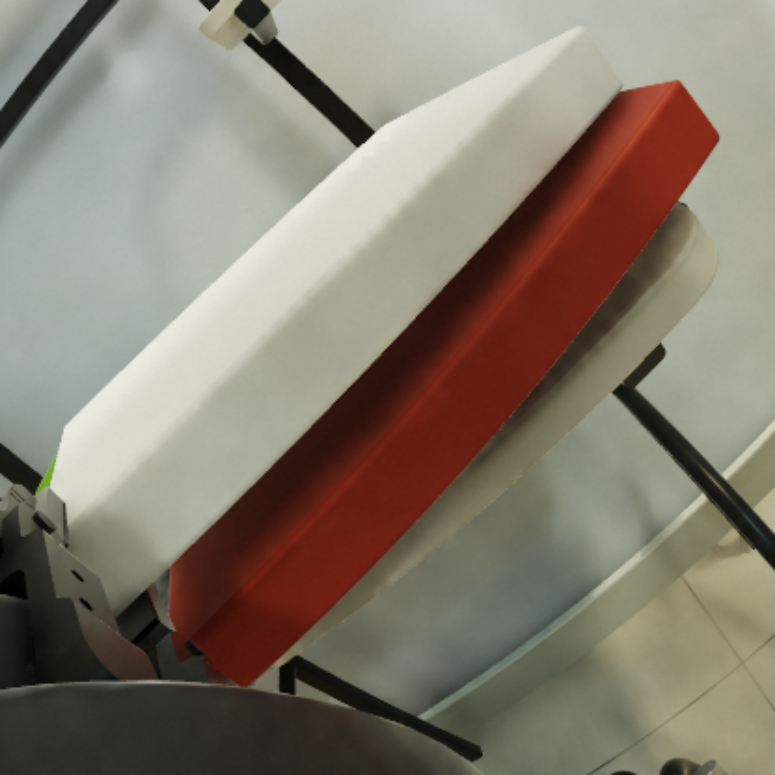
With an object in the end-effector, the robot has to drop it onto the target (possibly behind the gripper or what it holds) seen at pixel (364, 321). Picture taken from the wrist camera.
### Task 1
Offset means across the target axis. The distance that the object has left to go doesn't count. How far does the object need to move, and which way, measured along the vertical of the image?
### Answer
8.9 mm toward the top
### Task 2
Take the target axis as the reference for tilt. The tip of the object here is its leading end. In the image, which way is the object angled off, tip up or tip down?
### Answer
Tip down
